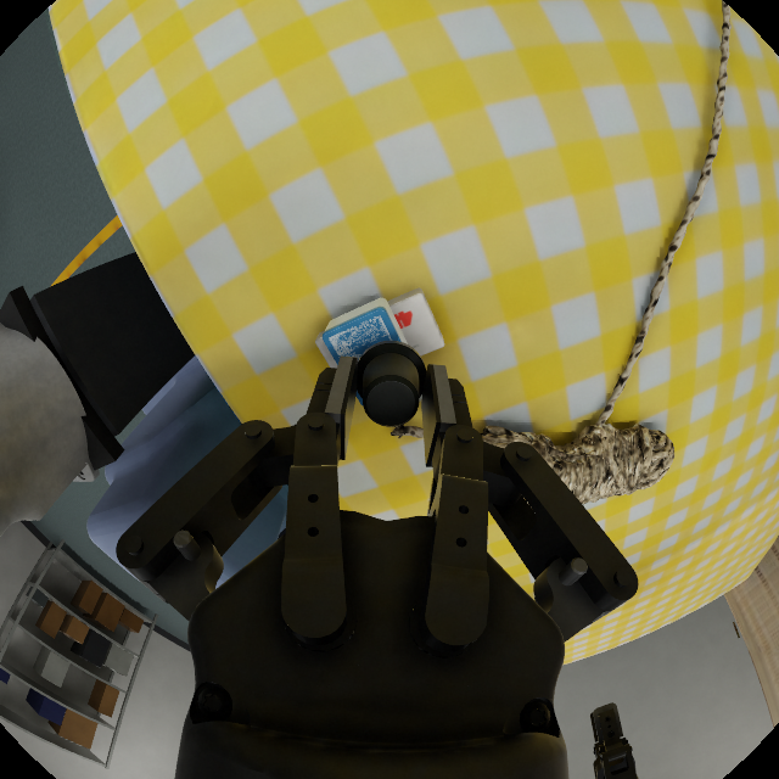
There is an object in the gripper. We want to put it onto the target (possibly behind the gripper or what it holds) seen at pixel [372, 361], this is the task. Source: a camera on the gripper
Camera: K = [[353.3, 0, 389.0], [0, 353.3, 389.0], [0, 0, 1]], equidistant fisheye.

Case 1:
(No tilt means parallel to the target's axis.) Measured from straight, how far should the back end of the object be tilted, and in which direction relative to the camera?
10°, away from the camera
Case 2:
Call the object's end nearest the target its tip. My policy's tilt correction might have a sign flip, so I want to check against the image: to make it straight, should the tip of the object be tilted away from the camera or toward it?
The tip should be tilted toward the camera.
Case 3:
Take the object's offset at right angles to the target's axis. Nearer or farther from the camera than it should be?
farther
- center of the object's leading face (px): (390, 373)
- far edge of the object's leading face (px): (387, 405)
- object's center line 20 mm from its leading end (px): (390, 390)
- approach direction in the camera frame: [0.02, -0.51, 0.86]
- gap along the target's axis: 4.5 mm
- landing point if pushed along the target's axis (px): (390, 369)
